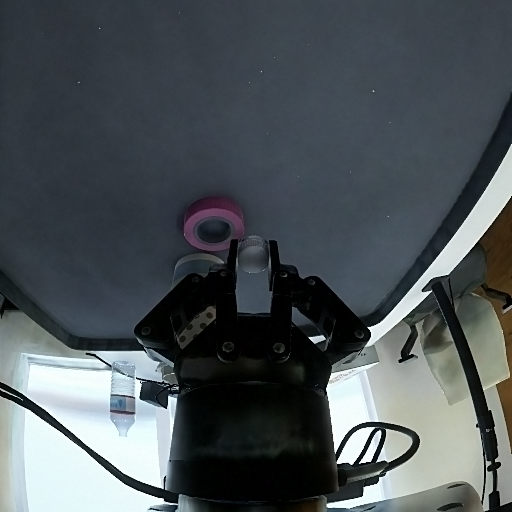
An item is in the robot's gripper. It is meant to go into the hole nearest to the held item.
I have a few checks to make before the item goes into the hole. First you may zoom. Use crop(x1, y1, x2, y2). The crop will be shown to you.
crop(160, 170, 340, 350)
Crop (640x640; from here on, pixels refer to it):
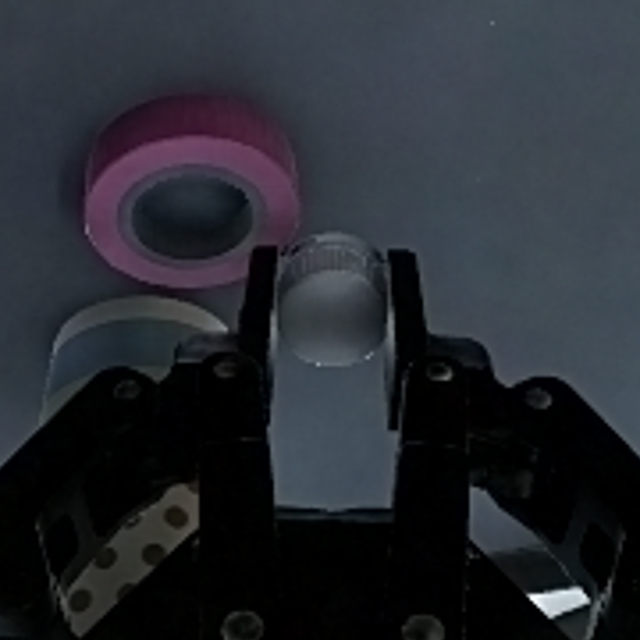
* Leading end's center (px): (332, 283)
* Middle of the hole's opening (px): (192, 219)
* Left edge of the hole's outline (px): (131, 226)
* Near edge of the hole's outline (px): (184, 175)
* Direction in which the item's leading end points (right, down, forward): [-0.01, -0.54, 0.84]
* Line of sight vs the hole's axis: 46°
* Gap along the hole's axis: 16.4 mm
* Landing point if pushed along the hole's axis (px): (324, 231)

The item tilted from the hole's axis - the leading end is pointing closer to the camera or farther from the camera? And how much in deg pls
Farther, 20°

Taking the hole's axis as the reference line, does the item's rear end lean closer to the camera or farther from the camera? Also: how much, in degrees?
Closer, 20°

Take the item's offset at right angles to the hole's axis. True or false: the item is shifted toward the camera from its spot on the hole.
False

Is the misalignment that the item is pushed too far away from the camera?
Yes

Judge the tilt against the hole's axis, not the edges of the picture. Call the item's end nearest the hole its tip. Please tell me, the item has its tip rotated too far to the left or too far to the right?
Too far to the right.

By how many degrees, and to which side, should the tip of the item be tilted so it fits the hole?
6° to the left
